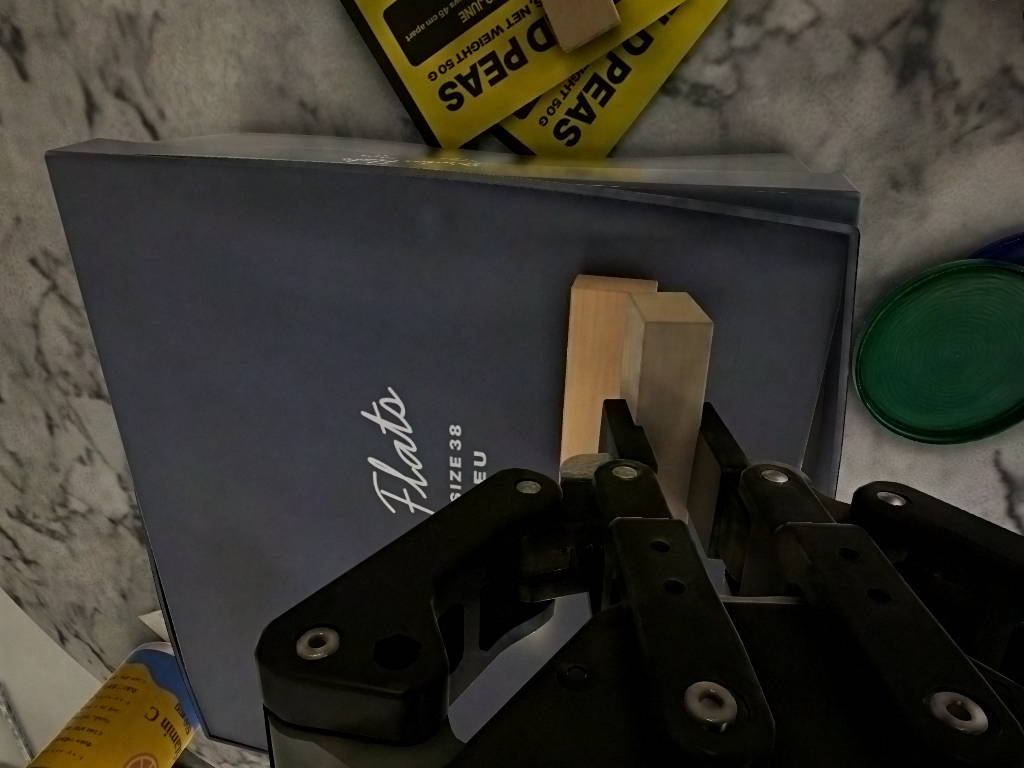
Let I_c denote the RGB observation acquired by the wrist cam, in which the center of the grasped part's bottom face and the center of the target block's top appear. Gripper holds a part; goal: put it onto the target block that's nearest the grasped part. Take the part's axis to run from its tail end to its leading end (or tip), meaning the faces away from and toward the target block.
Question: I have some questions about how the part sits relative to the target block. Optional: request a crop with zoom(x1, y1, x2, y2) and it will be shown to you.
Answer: zoom(330, 70, 920, 660)
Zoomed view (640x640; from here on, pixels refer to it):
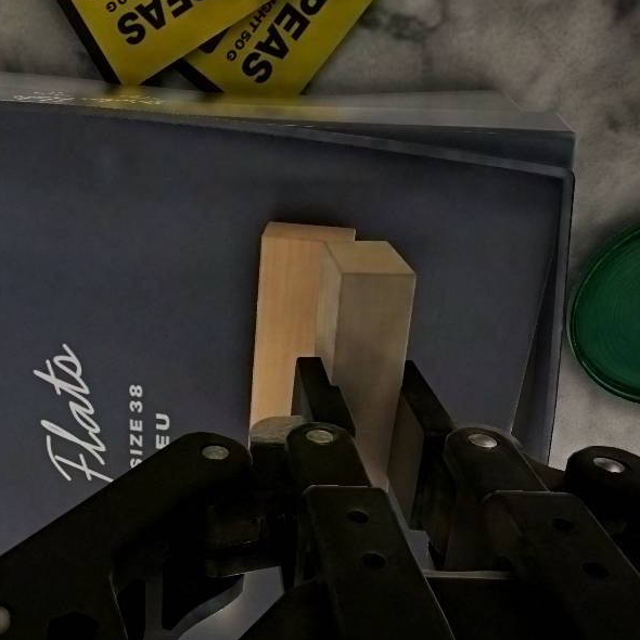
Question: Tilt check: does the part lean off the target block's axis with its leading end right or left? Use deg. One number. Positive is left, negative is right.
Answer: 11.3
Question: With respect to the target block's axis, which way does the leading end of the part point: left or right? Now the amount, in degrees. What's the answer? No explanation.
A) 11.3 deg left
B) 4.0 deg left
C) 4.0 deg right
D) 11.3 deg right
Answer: A
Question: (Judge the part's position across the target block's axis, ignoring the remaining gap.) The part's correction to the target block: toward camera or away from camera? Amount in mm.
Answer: Away from camera, 11.1 mm.
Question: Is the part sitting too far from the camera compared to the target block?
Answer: No
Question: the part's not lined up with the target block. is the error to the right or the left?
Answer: to the right
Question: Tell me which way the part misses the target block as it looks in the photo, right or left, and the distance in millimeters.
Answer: Right, 12.9 millimeters
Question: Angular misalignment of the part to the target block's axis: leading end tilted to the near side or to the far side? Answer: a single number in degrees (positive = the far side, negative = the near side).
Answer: 3.4
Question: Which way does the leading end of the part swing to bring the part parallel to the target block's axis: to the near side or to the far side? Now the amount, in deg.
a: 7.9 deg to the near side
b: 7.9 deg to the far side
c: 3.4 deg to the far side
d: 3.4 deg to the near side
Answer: d
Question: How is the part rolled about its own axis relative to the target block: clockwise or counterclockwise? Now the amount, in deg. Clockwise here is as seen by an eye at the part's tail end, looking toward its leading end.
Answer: 1.0 deg counterclockwise
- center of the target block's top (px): (296, 362)
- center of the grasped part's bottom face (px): (340, 390)
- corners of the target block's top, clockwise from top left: (260, 233), (356, 242), (327, 474), (245, 462)
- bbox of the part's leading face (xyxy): [300, 239, 388, 519]
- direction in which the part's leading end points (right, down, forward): [0.02, -0.38, 0.92]
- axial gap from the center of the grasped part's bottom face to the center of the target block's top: 33.5 mm
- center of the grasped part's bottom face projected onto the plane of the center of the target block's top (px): (346, 334)
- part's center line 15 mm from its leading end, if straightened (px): (338, 421)
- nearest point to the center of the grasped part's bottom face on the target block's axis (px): (283, 420)
